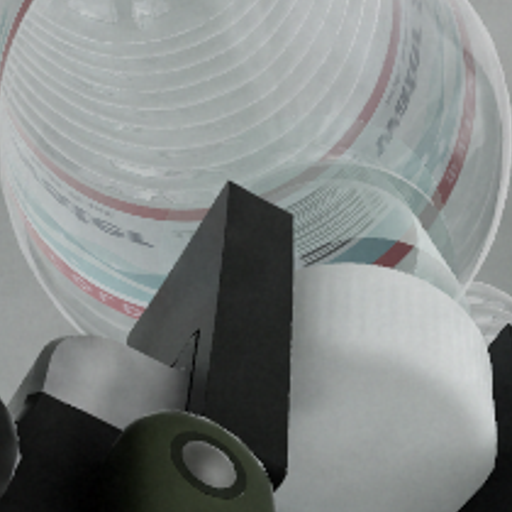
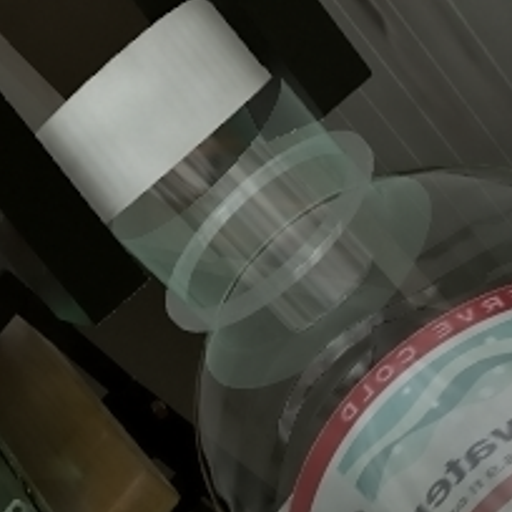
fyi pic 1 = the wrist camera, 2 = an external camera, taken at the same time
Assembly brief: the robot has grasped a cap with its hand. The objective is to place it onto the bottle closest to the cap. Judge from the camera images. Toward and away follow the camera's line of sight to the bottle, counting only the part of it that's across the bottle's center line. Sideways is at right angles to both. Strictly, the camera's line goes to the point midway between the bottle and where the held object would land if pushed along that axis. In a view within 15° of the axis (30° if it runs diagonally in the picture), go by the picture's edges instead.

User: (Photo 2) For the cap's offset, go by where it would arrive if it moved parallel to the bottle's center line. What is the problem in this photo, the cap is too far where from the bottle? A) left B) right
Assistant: A
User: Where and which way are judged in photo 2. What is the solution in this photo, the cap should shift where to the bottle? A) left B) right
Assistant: B
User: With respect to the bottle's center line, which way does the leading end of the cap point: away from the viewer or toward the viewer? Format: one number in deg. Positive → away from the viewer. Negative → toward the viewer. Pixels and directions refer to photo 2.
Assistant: -14.9
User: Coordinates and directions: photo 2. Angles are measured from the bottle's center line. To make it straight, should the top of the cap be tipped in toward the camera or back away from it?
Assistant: It should be tipped 14.9 degrees in toward the camera.
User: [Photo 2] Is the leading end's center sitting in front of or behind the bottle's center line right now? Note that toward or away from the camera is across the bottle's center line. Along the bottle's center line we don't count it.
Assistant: behind
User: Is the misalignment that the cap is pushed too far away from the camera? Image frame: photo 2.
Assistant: Yes
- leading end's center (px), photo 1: [347, 380]
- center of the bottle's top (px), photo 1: [325, 293]
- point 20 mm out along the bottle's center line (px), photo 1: [375, 400]
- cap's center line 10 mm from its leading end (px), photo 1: [346, 451]
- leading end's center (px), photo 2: [171, 162]
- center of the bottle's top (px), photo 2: [258, 224]
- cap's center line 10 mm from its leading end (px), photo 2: [112, 90]
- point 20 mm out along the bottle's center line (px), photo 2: [135, 93]
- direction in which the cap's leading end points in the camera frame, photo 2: [0.65, 0.74, 0.16]
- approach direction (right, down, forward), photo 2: [0.69, 0.61, 0.39]
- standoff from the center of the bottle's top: 11.3 mm
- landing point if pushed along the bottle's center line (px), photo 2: [238, 232]
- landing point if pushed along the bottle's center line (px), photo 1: [320, 321]
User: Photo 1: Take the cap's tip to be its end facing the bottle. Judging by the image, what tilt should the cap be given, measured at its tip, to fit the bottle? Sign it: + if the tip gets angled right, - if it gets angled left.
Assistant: -15.5°
